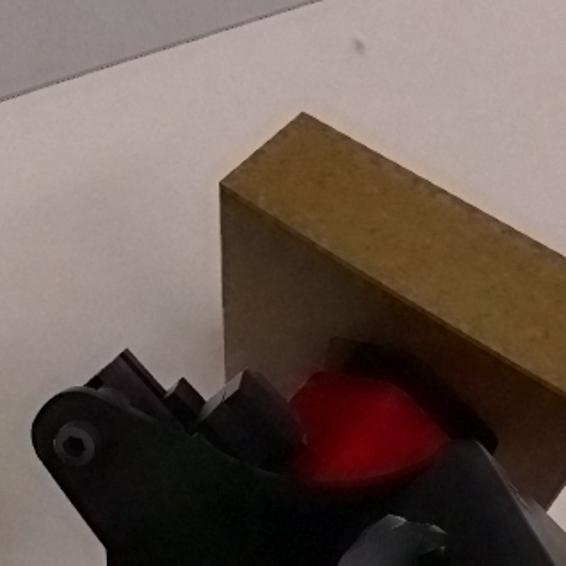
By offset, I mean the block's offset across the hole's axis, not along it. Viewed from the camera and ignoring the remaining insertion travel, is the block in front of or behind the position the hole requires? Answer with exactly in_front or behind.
behind

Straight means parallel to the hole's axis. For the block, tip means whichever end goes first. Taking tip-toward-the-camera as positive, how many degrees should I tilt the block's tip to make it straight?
5 degrees

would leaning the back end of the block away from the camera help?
yes
